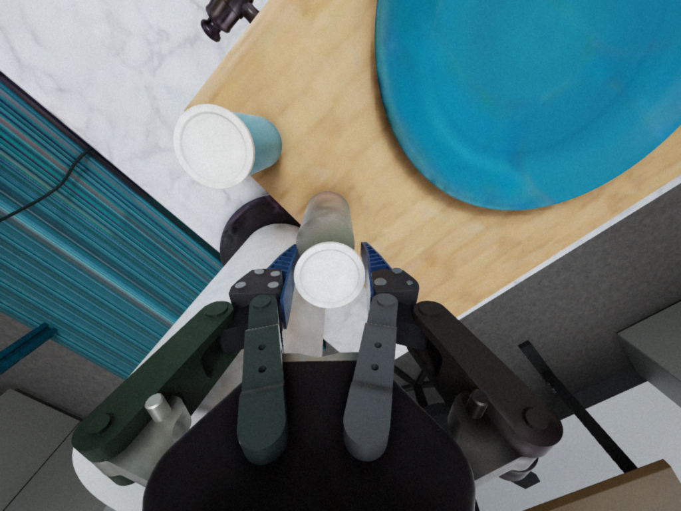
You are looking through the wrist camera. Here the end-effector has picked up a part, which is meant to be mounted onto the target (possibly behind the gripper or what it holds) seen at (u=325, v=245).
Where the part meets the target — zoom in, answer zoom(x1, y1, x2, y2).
zoom(270, 200, 420, 350)
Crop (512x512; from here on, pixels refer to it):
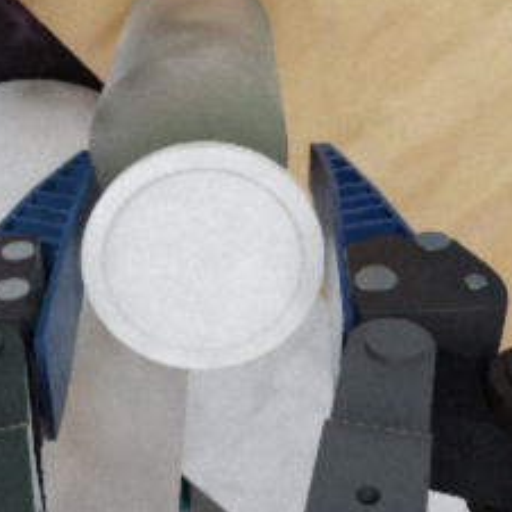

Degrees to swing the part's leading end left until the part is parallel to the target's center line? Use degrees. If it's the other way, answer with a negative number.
1

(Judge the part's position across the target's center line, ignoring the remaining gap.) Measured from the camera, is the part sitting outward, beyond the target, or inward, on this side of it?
Outward

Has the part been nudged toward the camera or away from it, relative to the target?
Away from it

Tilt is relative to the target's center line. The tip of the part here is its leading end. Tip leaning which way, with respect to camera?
Away from the camera.

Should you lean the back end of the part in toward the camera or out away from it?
away

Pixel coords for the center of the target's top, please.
x=189, y=153

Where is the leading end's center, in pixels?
x=204, y=252

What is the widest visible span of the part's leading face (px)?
237

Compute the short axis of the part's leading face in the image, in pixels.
214

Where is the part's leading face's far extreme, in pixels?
x=199, y=356

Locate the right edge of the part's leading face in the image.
x=323, y=258

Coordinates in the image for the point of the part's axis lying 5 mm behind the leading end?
x=203, y=265

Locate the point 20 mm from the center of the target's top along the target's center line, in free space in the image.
x=185, y=199

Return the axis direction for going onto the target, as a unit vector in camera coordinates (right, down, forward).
[-0.02, -0.43, 0.90]

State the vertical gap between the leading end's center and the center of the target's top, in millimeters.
20.8

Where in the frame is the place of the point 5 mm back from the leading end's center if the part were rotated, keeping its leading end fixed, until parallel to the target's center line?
x=204, y=267

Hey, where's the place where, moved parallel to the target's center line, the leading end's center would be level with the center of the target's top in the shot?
x=205, y=200

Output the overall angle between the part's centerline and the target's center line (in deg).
4
